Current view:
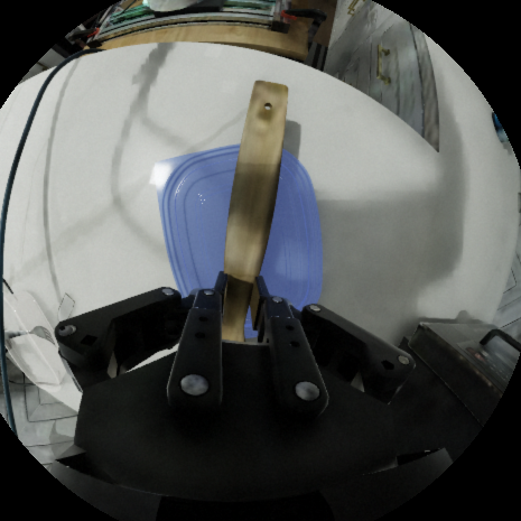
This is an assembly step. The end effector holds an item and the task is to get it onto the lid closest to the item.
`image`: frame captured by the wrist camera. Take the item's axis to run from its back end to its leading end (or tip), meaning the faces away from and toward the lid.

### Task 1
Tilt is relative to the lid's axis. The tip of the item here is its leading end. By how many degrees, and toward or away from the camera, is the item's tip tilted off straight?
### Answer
5 degrees, toward the camera.
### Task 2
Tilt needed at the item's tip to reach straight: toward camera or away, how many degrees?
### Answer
Away, 5°
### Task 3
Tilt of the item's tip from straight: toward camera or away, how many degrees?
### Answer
Toward, 5°
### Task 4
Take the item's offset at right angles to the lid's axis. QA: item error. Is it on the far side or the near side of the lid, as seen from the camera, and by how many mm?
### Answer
Far side, 15.1 mm
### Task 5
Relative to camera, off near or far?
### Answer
Far
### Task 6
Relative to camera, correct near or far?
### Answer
Near
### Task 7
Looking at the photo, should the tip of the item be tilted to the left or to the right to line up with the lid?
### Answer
To the left.
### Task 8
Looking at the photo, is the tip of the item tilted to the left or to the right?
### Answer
To the right.
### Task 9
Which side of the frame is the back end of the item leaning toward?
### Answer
Left
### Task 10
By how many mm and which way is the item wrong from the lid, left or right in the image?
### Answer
9.9 mm left
